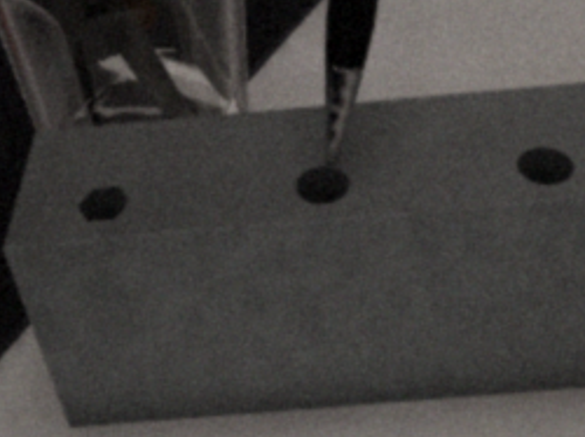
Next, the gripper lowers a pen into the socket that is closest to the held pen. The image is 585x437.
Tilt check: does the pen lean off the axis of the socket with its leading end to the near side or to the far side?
near side
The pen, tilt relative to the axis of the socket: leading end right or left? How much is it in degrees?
11° left
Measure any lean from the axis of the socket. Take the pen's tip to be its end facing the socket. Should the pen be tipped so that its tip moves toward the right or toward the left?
Its tip should move toward the right.
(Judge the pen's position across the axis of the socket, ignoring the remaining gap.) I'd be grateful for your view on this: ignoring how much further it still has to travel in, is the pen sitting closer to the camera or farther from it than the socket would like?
farther
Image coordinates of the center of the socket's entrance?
(322, 184)
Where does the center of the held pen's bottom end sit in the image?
(331, 164)
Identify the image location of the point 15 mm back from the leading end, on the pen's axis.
(341, 88)
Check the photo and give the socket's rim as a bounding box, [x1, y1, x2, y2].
[295, 166, 349, 203]
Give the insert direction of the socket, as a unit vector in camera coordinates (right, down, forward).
[0.09, 0.80, 0.59]
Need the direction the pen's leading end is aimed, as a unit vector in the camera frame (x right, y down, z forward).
[-0.10, 0.93, 0.35]
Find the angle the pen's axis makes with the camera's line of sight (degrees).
65
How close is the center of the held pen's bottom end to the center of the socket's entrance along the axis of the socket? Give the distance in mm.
2.6 mm
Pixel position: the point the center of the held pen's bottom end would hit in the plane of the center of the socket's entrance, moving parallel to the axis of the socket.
(332, 174)
